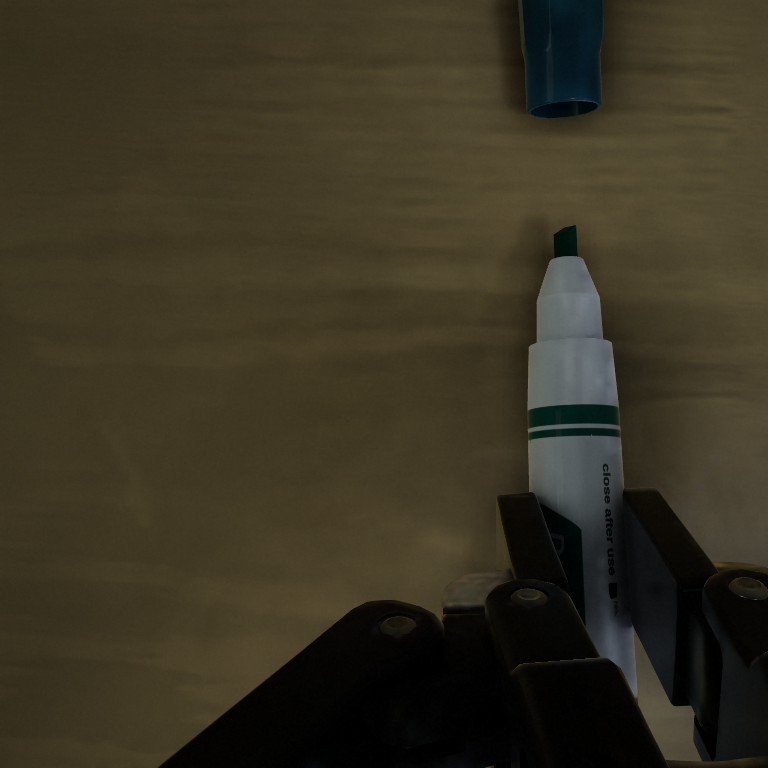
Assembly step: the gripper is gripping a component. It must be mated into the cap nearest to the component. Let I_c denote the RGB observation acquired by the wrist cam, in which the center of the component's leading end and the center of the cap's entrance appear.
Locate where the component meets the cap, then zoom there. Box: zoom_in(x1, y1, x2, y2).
zoom_in(400, 80, 700, 380)
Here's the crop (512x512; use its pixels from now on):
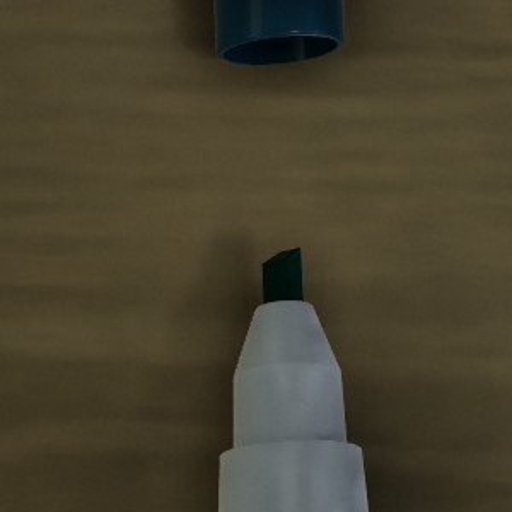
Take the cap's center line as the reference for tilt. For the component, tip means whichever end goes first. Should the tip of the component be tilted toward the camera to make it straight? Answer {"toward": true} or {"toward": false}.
{"toward": true}
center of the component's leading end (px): [284, 246]
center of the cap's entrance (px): [280, 50]
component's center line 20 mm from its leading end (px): [291, 416]
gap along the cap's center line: 23 mm
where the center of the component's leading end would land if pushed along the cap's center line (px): [276, 47]
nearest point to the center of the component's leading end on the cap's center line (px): [287, 247]
